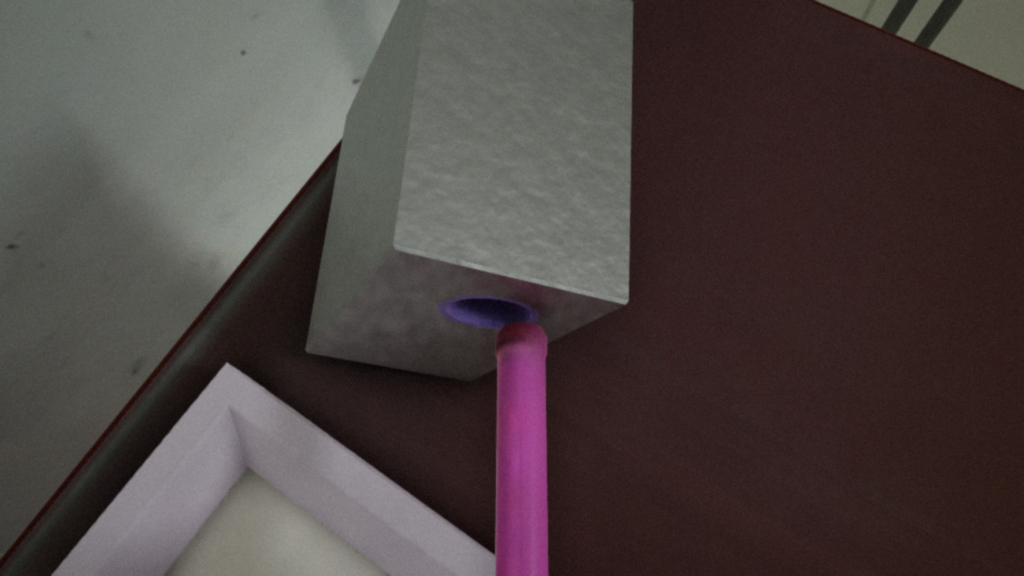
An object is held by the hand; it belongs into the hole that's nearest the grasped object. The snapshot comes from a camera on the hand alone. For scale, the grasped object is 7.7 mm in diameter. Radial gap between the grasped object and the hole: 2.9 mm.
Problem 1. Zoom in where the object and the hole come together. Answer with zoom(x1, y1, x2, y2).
zoom(350, 220, 690, 560)
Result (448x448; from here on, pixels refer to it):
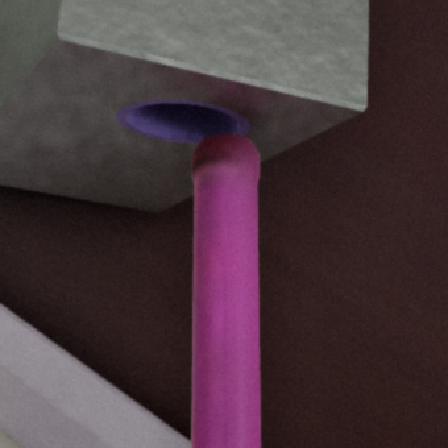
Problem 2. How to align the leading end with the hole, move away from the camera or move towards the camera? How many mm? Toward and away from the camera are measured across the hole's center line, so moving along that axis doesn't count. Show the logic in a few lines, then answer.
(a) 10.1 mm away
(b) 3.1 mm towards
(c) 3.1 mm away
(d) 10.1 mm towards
Leading end at (225, 142), hole at (182, 122)
Gap along the axis ≈ 3.0 mm
Pushed straight in, it lands at (227, 117)
Its miss has a component of 8.4 px towards the camera
Scale that way ≈ 2.74 px/mm
Offset = 8.4 / 2.74 = 3.1 mm
So: c
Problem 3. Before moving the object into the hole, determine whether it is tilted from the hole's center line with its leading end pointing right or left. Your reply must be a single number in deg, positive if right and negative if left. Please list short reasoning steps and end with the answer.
Leading end at (225, 142)
30 mm back along its center line: (226, 416)
If it were straight, that would be at (206, 415)
The difference has a component of 19.3 px right
At about 9.58 px/mm, that's 19.3 / 9.58 = 2.0 mm
Its tail end leans asin(2.0 / 30) = 4° that way, so its leading end points left
So: -4
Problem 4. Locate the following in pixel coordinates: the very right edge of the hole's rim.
(239, 127)
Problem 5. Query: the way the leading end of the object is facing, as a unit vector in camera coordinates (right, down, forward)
[0.00, -0.93, 0.36]
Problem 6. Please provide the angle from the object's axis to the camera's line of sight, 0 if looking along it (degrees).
72
